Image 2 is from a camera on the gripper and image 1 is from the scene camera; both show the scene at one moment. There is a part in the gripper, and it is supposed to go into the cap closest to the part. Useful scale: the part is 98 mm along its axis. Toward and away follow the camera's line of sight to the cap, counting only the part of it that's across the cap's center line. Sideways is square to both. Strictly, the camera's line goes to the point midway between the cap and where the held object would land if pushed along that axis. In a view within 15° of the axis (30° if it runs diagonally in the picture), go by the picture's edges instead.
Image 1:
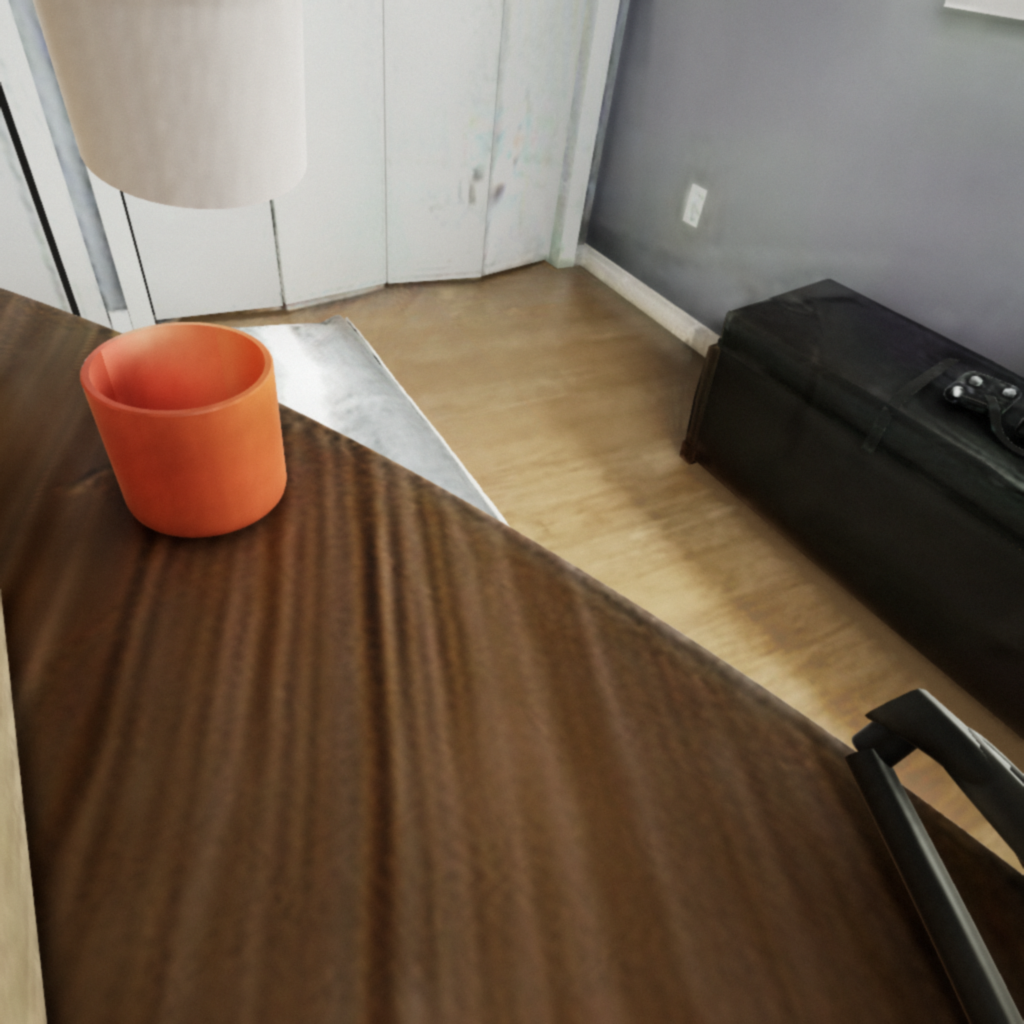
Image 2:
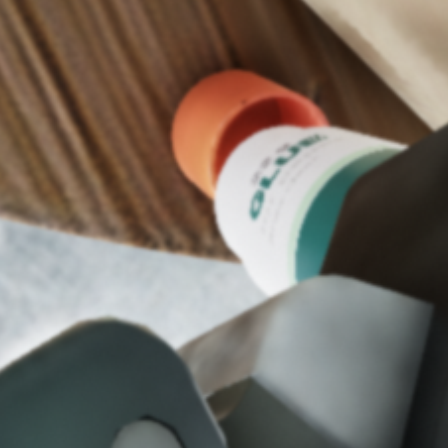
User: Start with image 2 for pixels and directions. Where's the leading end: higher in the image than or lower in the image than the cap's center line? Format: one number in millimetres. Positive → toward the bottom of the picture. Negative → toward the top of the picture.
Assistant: -2.8

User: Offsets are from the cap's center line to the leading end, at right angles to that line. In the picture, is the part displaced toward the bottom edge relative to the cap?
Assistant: No

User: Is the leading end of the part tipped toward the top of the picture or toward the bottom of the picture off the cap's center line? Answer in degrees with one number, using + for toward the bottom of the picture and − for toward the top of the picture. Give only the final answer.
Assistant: +9

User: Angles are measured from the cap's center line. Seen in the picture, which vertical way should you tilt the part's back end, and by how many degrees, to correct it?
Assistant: Down, 9°

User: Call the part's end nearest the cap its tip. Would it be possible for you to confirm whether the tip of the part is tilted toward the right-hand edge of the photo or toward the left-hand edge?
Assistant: It is tilted toward the right-hand edge.

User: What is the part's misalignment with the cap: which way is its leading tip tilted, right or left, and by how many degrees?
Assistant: Right, 7 degrees
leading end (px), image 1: [198, 150]
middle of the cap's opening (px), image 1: [180, 364]
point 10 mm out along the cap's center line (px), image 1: [165, 301]
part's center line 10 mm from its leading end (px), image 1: [182, 50]
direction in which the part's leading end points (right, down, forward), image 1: [-0.21, 0.58, 0.78]
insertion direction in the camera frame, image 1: [-0.13, 0.72, 0.68]
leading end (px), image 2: [285, 199]
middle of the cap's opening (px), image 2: [273, 159]
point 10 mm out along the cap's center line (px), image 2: [294, 172]
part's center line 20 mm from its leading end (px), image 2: [322, 219]
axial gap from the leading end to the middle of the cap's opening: 32.1 mm
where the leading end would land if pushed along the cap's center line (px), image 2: [218, 150]
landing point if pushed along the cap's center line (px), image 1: [239, 391]

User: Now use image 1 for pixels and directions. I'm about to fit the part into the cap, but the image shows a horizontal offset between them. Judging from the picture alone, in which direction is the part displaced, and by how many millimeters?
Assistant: Right, 7.2 mm.

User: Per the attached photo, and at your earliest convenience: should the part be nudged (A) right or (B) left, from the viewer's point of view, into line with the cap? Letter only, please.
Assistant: B

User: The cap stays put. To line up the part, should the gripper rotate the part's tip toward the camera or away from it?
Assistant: Rotate the tip 11° toward the camera.

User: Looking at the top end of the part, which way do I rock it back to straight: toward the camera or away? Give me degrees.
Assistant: Away from the camera, 11°
